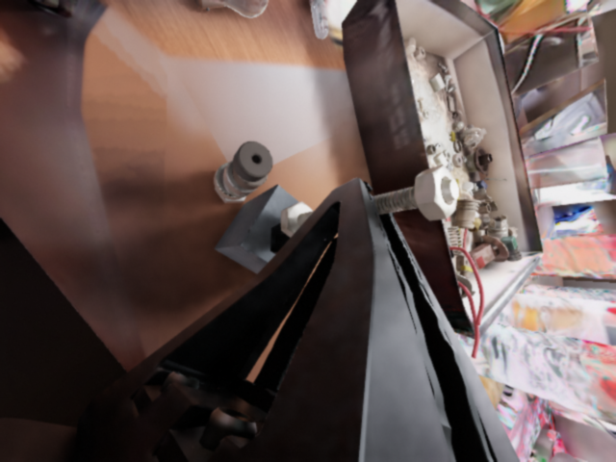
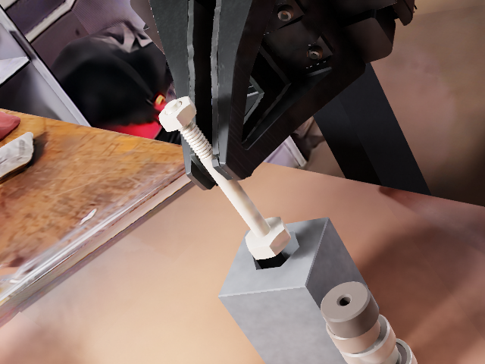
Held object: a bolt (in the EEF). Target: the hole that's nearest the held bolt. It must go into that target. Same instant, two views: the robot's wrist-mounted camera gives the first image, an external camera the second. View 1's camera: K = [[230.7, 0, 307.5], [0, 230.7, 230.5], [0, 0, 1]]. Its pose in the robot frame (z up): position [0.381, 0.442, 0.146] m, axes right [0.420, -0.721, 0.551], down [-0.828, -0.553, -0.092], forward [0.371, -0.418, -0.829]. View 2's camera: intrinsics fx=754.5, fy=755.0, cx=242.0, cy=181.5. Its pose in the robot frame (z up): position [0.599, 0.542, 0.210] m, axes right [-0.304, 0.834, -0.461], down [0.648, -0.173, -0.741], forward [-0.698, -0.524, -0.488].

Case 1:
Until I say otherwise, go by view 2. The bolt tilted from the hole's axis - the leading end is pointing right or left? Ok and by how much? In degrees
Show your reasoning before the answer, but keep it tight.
Leading end at (272, 243)
50 mm back along its center line: (197, 140)
If it were straight, that would be at (204, 136)
The difference has a component of 8.7 px left
At about 3.06 px/mm, that's 8.7 / 3.06 = 2.8 mm
Its back end leans asin(2.8 / 50) = 3° that way, so its leading end points right
So: Right, 3°

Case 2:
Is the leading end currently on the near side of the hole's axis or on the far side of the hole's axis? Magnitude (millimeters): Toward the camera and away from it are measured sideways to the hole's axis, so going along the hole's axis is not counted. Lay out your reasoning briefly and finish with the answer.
View 2: leading end at (272, 243), hole at (275, 250)
View 1: leading end at (294, 222), hole at (288, 240)
Let g be the gap along the axis, d the offset away from view 2's camera, and s the offset to the right in view 2
s ≈ 0.3 mm
In view 2 it looks 2.5 mm out along the axis: 0.82 g + 0.57 d = 2.5
In view 1 it looks -7.7 mm across the axis (down is positive): 1.0 d - 0.02 s = -7.7
Solving: g = 8.4 mm, d = -7.7 mm
So: Near side, 7.7 mm
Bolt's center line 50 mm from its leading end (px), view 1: (393, 201)
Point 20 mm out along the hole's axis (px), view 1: (311, 237)
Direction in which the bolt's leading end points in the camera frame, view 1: [-0.60, 0.08, 0.80]
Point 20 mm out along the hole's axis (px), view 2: (250, 211)
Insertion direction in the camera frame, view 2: [0.46, 0.74, 0.49]
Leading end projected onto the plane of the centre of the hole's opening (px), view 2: (282, 260)
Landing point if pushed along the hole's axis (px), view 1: (285, 224)

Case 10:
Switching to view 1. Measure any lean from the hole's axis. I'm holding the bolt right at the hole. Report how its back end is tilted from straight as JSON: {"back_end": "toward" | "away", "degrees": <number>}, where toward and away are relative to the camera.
{"back_end": "away", "degrees": 3}

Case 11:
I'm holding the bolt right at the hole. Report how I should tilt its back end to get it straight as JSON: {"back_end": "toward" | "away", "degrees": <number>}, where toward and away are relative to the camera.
{"back_end": "toward", "degrees": 3}

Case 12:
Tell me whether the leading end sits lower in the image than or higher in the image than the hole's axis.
Higher

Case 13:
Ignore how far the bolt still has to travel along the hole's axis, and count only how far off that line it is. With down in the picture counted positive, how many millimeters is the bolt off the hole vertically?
-7.7 mm
